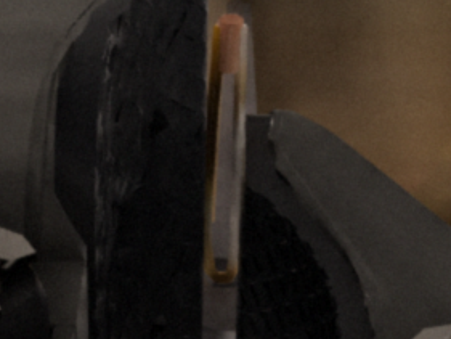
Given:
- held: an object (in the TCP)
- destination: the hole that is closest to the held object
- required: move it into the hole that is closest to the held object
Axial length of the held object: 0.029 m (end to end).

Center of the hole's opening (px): [239, 272]
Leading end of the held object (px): [220, 283]
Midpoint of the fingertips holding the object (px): [224, 153]
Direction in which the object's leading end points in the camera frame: [-0.07, 0.92, 0.37]
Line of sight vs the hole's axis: 46°

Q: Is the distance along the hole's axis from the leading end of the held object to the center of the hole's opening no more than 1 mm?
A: Yes
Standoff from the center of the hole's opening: 0.2 mm
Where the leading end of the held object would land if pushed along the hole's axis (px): [220, 284]

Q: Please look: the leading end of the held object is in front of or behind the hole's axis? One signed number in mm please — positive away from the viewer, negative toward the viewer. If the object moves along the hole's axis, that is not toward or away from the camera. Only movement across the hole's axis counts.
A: -1.8

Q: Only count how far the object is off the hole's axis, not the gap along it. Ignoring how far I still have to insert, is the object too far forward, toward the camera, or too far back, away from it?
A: It's too far forward.

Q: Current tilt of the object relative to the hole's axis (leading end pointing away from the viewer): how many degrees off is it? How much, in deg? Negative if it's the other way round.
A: -8
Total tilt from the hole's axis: 8°
